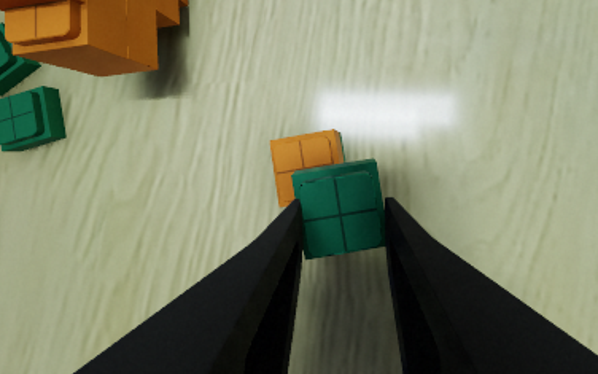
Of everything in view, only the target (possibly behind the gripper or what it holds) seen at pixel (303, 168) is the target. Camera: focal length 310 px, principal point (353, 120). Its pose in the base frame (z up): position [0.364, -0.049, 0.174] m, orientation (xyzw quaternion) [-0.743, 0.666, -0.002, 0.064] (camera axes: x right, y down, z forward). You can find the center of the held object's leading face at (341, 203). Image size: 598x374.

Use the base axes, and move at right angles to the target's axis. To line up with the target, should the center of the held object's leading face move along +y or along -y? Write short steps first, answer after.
Move right ≈ -19.0 mm, along [0.11, -0.99, 0.00]
Move down in the image ≈ -12.8 mm, along [-0.99, -0.11, 0.00]
y: -19.0 × -0.99 + -12.8 × -0.11 = 20.2 mm
So: +y

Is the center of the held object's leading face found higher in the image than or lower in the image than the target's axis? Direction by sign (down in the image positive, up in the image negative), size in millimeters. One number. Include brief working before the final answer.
Leading end at (341, 203), target at (303, 168)
Gap along the axis ≈ 15.8 mm
Pushed straight on, it lands at (345, 197)
Its miss has a component of 28.7 px down in the image
Scale that way ≈ 2.25 px/mm
Offset = 28.7 / 2.25 = 12.8 mm
So: +12.8

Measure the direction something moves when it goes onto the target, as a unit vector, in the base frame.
[0.00, 0.00, -1.00]

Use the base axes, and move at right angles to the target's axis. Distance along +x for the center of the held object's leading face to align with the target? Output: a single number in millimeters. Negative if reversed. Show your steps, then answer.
Move right ≈ -19.0 mm, along [0.11, -0.99, 0.00]
Move down in the image ≈ -12.8 mm, along [-0.99, -0.11, 0.00]
x: -19.0 × 0.11 + -12.8 × -0.99 = 10.6 mm
So: +10.6

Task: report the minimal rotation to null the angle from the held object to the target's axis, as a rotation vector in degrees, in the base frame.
[-7, 6, 0]

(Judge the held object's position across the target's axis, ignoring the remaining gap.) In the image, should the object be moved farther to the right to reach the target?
No

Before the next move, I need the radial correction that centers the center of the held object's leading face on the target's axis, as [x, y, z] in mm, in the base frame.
[10.5, 20.3, 0.0]

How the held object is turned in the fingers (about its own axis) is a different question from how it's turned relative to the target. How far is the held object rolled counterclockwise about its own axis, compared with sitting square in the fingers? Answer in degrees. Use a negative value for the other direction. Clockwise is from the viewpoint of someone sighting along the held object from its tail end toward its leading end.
+8

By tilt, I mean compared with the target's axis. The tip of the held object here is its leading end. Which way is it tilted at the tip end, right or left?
left

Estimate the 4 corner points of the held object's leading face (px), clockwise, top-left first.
(295, 170), (374, 157), (386, 236), (307, 249)

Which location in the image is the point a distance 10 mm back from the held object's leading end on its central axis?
(340, 211)

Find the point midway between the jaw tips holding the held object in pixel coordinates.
(344, 210)

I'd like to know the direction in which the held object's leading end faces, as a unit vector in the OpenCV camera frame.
[-0.03, -0.01, 1.00]

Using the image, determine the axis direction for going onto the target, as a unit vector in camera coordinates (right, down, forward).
[0.08, 0.10, 0.99]

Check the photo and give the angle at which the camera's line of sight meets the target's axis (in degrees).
14
